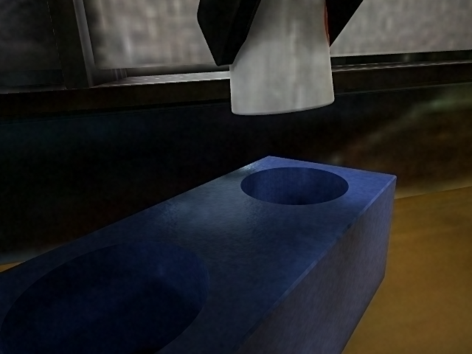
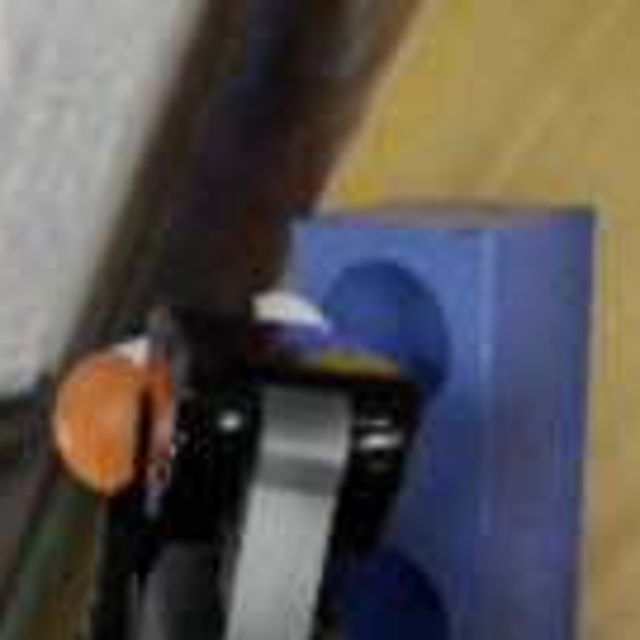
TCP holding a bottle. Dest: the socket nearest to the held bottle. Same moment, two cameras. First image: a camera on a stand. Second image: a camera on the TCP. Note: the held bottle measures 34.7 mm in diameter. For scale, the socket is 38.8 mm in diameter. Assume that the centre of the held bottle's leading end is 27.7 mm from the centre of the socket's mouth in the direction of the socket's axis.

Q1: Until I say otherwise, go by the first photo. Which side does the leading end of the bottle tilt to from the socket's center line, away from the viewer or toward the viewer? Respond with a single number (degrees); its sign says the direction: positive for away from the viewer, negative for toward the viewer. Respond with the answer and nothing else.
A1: -1
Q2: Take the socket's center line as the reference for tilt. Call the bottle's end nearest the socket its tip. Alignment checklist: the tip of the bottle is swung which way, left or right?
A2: right
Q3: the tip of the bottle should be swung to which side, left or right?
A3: left
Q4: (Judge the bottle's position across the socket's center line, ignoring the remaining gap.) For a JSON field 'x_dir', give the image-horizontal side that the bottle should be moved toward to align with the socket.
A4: right
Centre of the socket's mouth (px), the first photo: (293, 183)
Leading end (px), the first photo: (281, 107)
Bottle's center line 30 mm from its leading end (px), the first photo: (274, 11)
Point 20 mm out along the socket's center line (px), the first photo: (293, 129)
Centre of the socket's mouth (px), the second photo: (381, 339)
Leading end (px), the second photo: (291, 367)
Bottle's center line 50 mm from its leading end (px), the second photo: (108, 425)
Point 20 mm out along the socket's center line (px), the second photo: (327, 357)
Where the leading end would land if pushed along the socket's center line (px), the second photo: (369, 342)
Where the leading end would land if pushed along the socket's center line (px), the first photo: (282, 182)
